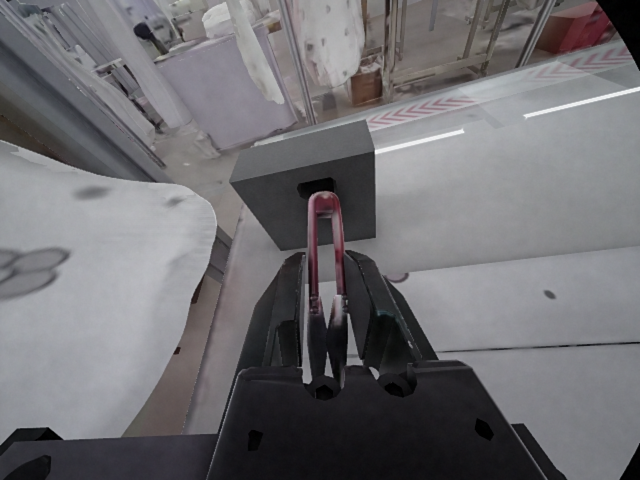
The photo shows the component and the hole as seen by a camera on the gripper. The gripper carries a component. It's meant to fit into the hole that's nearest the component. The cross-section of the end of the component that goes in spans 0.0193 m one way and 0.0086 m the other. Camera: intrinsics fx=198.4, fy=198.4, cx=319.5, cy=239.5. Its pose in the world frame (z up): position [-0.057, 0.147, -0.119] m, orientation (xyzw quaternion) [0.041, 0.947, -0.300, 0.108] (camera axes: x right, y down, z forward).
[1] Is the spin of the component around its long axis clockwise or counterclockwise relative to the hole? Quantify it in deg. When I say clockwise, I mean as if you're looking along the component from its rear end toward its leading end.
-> 13° clockwise
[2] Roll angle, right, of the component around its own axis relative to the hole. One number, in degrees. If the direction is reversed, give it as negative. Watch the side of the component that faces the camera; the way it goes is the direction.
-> 13
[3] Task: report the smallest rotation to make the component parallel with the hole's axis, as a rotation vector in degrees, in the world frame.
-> [11, 0, 2]
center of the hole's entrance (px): (317, 189)
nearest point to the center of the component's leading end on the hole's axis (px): (317, 190)
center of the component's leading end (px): (323, 193)
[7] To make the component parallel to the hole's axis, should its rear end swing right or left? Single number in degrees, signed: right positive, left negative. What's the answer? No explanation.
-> -1
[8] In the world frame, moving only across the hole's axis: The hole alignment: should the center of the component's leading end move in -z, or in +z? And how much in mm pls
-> 3 mm +z
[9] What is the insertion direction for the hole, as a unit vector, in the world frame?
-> [0.00, -1.00, 0.00]
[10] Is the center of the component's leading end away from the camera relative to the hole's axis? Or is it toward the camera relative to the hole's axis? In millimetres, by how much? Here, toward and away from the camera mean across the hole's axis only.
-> 3 mm away
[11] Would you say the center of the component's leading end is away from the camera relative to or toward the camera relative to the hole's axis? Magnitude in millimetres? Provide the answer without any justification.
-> 3 mm away
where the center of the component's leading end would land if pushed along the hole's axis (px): (323, 192)
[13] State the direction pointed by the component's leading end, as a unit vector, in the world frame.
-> [-0.03, -0.98, 0.19]
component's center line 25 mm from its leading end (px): (325, 229)
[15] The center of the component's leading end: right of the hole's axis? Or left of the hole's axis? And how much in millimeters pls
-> 4 mm right
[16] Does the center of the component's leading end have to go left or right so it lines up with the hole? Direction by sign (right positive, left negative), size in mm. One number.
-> -4
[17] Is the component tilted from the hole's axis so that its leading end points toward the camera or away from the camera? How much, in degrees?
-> 11° toward
